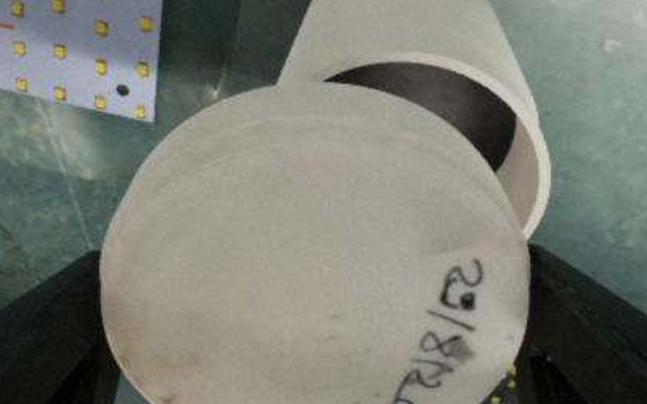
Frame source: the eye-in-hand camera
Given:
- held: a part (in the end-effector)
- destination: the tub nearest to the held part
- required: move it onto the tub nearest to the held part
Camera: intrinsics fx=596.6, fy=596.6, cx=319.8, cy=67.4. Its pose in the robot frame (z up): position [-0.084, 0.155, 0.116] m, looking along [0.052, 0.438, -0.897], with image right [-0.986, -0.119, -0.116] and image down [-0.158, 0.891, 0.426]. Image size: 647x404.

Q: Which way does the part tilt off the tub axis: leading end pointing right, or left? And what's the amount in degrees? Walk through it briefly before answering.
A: Leading end at [315, 250]
10 mm back along its center line: [315, 298]
If it were straight, that would be at [307, 298]
The difference has a component of 7.8 px right
At about 6.74 px/mm, that's 7.8 / 6.74 = 1.2 mm
Its back end leans asin(1.2 / 10) = 7° that way, so its leading end points left
So: 7° left
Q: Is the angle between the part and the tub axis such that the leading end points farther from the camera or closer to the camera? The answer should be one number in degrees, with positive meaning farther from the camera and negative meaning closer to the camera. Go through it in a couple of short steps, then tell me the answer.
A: Leading end at [315, 250]
10 mm back along its center line: [315, 298]
If it were straight, that would be at [307, 298]
The difference has a component of 0.5 px closer to the camera
At about 4.96 px/mm, that's 0.5 / 4.96 = 0.1 mm
Its back end leans asin(0.1 / 10) = 1° that way, so its leading end points farther from the camera
So: 1
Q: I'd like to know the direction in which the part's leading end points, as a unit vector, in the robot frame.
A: [0.11, 0.02, -0.99]
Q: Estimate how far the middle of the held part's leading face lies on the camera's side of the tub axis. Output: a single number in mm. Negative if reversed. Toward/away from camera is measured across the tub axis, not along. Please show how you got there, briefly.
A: Leading end at [315, 250], tub at [398, 184]
Gap along the axis ≈ 15.7 mm
Pushed straight on, it lands at [326, 191]
Its miss has a component of 14.9 px farther from the camera
Scale that way ≈ 4.42 px/mm
Offset = 14.9 / 4.42 = 3.4 mm
So: -3.4
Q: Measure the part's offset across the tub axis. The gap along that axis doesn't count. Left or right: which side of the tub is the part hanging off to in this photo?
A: left
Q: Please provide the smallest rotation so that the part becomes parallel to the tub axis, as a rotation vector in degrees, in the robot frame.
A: [-1, 7, 0]
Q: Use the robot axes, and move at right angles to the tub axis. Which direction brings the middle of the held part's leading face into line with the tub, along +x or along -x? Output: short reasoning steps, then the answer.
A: Move right ≈ 13.2 mm, along [-1.00, -0.08, 0.00]
Move farther from the camera ≈ -3.4 mm, along [-0.08, 1.00, 0.00]
x: 13.2 × -1.0 + -3.4 × -0.08 = -12.9 mm
So: -x
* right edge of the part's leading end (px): [505, 257]
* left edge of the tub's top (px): [254, 169]
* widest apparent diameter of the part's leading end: 386 px
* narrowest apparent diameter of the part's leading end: 301 px
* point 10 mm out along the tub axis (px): [398, 220]
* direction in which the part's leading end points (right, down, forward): [0.00, -0.42, 0.91]
